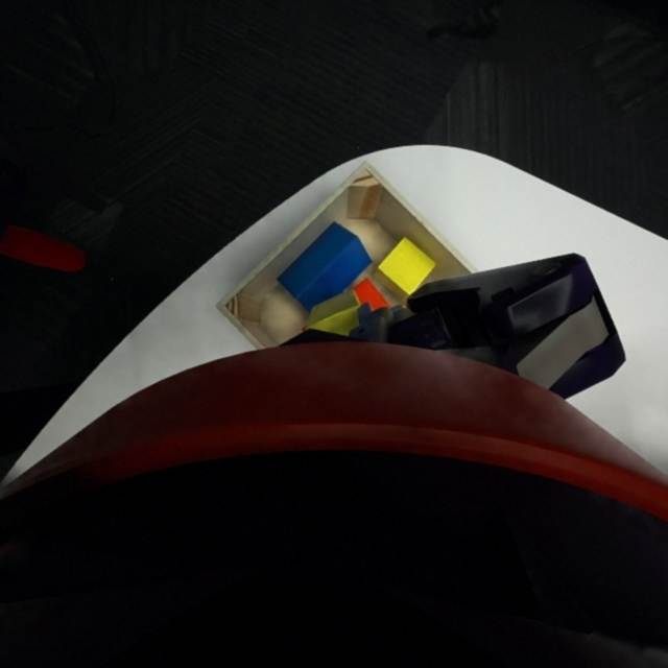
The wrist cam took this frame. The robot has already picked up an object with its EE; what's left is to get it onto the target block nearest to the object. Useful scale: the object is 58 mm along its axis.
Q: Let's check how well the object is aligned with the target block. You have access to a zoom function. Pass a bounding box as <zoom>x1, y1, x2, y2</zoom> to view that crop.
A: <zoom>260, 230, 430, 400</zoom>
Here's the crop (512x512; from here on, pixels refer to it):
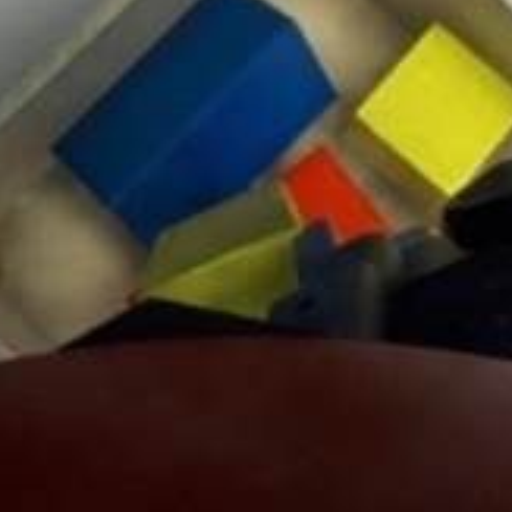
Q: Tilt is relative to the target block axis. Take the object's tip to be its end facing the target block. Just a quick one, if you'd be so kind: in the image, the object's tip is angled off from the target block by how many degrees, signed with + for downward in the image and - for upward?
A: -16°
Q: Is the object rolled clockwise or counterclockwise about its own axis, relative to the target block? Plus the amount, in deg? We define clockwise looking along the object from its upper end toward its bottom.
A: Clockwise, 13 deg
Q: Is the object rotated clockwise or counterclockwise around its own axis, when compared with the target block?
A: Clockwise
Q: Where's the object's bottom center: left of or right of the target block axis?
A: Left
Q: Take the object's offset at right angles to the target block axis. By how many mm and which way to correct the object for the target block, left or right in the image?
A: 3.4 mm right
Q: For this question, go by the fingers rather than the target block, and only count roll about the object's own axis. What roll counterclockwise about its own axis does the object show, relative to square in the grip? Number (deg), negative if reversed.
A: -5
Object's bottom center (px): [247, 264]
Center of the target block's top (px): [261, 270]
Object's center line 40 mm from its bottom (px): [249, 309]
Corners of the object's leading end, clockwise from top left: [156, 233], [280, 173], [337, 295], [216, 351]
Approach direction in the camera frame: [0.02, 0.03, 1.00]
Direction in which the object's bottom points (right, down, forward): [0.01, -0.24, 0.97]
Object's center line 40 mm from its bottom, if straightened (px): [248, 247]
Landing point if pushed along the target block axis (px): [247, 270]
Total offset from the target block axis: 3.4 mm
